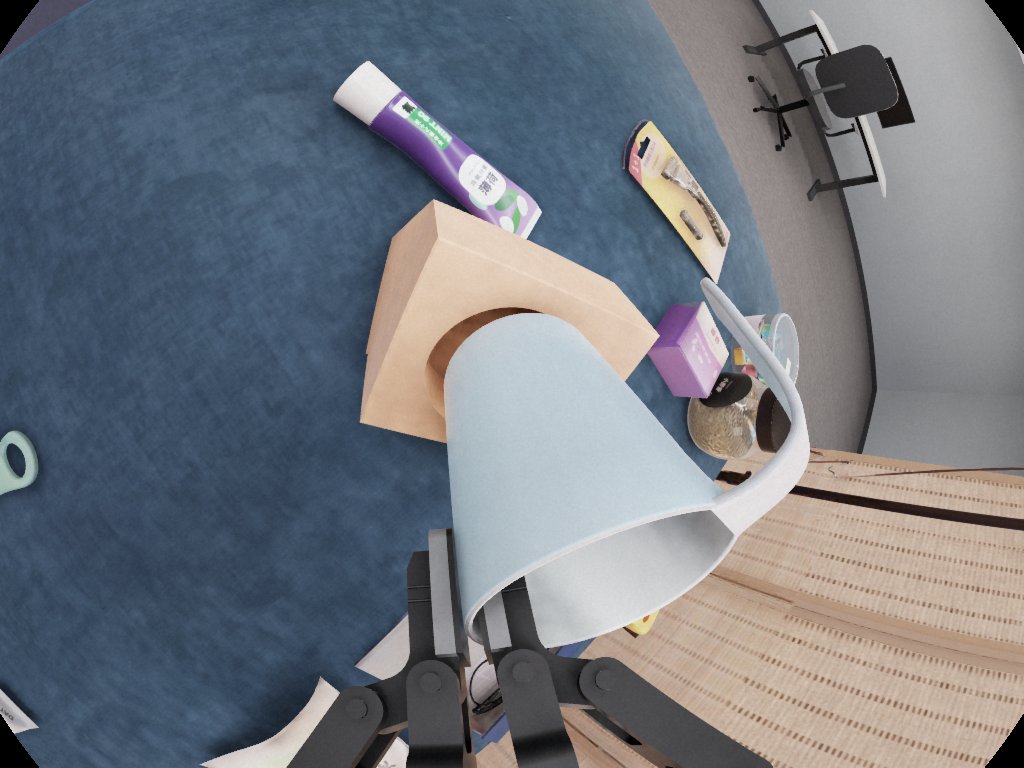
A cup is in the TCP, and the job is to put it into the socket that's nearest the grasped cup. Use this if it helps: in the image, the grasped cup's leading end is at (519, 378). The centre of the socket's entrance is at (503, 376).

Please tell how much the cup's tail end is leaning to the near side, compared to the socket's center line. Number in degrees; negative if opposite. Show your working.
If it were straight, the cup would be seen about 41° from end-on
It's seen about 40° from end-on
Its tail end leans 41 - 40 = 1° to the near side, so its leading end points to the far side
Answer: +1
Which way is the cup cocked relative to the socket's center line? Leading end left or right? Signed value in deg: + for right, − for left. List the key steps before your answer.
Leading end at (519, 378)
50 mm back along its center line: (555, 464)
If it were straight, that would be at (549, 467)
The difference has a component of 6.4 px right
At about 2.9 px/mm, that's 6.4 / 2.9 = 2.2 mm
Its tail end leans asin(2.2 / 50) = 3° that way, so its leading end points left
Answer: -3
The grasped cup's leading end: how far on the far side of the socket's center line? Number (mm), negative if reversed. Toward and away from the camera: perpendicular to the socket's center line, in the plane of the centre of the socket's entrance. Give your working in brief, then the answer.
Leading end at (519, 378), socket at (503, 376)
Gap along the axis ≈ 8.3 mm
Pushed straight in, it lands at (515, 366)
Its miss has a component of 5.9 px to the near side
Scale that way ≈ 1.73 px/mm
Offset = 5.9 / 1.73 = 3.4 mm
Answer: -3.4
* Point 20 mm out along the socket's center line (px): (512, 406)
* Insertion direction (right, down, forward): [-0.20, -0.63, 0.75]
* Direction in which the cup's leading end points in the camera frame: [-0.23, -0.60, 0.76]
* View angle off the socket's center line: 40 deg
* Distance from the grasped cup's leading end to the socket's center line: 7.3 mm
